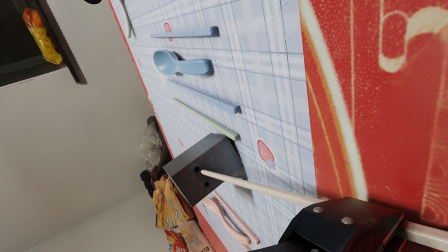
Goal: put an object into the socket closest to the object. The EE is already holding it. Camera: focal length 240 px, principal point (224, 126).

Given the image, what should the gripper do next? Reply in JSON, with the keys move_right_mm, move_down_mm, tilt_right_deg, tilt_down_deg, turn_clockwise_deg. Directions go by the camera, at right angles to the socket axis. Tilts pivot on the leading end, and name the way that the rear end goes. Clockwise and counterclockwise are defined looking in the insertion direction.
{"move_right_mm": -3.2, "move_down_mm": -1.2, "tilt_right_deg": -12, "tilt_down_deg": 3, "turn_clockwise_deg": 0}
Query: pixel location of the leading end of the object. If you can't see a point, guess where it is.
(201, 171)
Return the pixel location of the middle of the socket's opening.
(196, 169)
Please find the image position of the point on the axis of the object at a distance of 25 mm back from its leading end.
(214, 175)
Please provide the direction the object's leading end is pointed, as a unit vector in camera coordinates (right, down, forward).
[-0.59, 0.00, 0.81]
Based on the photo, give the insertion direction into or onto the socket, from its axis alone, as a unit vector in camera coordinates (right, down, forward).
[-0.41, -0.05, 0.91]
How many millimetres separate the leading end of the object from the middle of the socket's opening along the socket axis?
Unclear at this size: probably 1 to 30 mm. A closer look would settle it.
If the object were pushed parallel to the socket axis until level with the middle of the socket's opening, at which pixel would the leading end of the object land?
(199, 170)
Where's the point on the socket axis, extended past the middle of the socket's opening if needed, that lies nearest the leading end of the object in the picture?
(198, 170)
